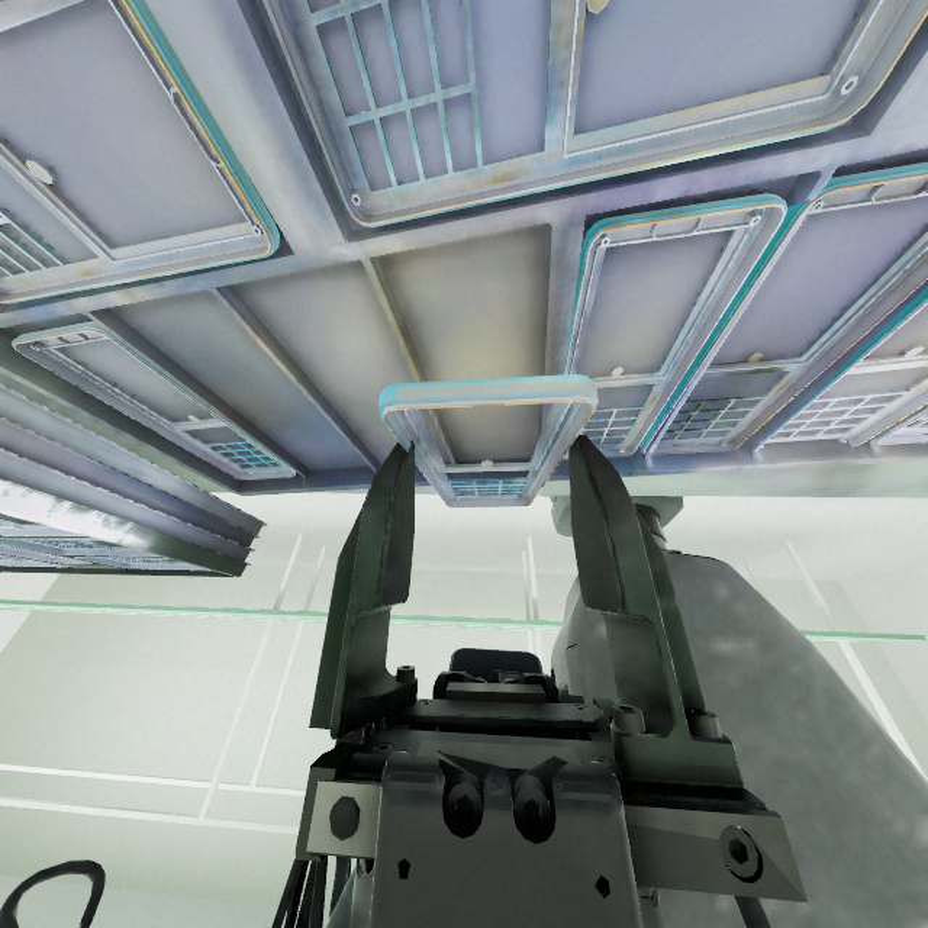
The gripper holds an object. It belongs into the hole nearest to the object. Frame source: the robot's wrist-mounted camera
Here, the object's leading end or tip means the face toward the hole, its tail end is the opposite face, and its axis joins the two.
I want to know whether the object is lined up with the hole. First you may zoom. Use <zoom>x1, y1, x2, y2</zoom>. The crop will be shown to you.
<zoom>320, 110, 830, 620</zoom>
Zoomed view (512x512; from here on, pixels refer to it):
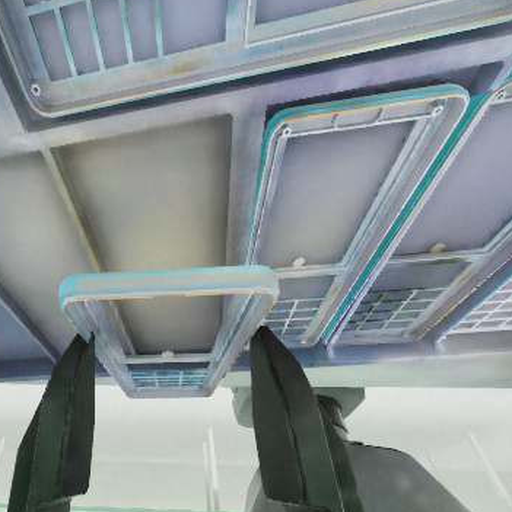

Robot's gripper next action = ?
Tilt the object's tail end 13° toward the camera, pivoting on its leading end. Roll it 6° counterclockwise, as seen from its tail end. Shift the object 3.0 mm toward the camera. Then push it straight in.
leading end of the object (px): (167, 354)
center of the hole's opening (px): (165, 289)
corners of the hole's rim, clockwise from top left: (47, 148), (235, 106), (221, 356), (137, 362)
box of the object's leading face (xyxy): [55, 259, 280, 387]
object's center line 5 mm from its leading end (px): (167, 364)
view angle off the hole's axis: 45°
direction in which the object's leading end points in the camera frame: [0.00, -0.94, 0.33]
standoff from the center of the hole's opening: 38.2 mm
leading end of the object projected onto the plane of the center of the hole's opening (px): (167, 293)
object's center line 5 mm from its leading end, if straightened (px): (167, 363)
